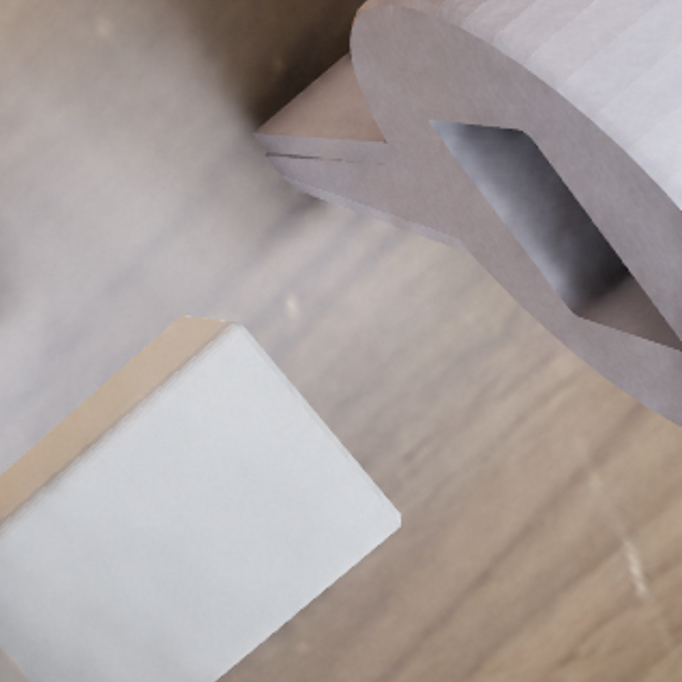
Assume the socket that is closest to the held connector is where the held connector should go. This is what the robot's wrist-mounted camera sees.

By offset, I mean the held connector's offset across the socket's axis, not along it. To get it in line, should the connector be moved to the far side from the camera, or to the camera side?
To the far side from the camera, 2.3 mm.

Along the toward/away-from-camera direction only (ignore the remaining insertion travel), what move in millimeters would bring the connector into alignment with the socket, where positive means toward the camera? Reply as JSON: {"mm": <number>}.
{"mm": -2.3}

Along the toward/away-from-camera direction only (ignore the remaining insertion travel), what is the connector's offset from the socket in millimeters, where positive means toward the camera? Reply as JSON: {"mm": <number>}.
{"mm": 2.3}

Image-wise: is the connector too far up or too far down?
Too far up

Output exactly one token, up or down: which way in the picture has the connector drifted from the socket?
up

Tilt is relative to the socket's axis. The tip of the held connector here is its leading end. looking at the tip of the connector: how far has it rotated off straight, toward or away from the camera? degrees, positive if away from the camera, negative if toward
+4°
